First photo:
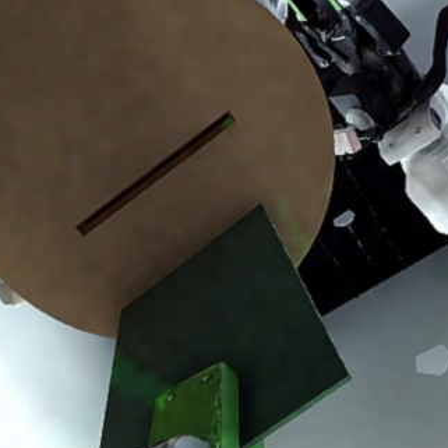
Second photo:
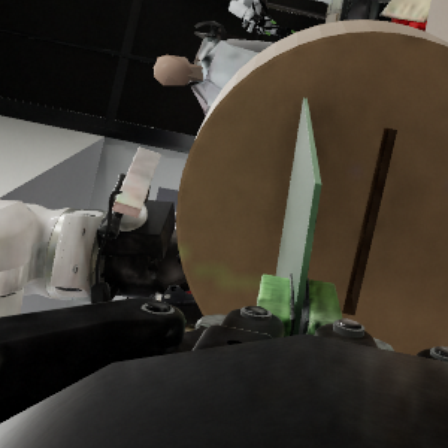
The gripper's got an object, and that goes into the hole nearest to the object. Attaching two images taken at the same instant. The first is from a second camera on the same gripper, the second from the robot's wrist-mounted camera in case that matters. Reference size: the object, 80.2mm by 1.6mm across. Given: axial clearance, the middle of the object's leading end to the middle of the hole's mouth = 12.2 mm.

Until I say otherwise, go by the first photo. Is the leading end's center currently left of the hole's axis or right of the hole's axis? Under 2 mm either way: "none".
Right
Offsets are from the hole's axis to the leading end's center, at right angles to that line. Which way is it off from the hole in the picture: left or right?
Right
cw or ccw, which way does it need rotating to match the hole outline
cw
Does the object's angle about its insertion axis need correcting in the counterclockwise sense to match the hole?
No.
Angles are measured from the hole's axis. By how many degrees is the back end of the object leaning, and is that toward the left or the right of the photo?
5°, toward the left.
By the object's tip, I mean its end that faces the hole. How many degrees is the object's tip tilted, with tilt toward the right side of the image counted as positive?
5°
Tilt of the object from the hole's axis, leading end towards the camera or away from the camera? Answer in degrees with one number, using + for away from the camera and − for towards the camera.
-3
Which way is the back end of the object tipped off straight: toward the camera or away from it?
The back end is tipped away from the camera.
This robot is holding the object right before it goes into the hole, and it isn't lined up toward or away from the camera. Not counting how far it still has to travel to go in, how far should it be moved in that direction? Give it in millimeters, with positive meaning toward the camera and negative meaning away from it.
+38 mm
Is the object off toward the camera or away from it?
away
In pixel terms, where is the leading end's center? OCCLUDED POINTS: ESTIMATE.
(190, 259)
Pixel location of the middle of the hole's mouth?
(155, 174)
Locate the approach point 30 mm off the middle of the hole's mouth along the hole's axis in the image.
(158, 190)
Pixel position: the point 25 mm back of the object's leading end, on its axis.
(192, 285)
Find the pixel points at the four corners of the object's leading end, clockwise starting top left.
(121, 309), (261, 202), (263, 205), (123, 312)
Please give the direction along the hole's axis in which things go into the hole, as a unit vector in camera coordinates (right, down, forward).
[-0.18, -0.34, 0.92]
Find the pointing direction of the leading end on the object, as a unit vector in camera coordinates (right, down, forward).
[-0.11, -0.41, 0.91]
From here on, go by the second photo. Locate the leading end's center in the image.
(290, 195)
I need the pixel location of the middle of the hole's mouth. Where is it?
(369, 222)
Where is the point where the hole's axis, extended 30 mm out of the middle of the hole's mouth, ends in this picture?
(378, 258)
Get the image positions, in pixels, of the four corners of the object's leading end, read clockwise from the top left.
(303, 97), (307, 98), (276, 293), (272, 293)
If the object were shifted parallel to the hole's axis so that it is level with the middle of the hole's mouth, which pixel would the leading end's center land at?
(290, 183)
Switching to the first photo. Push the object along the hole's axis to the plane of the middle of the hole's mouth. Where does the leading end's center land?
(187, 250)
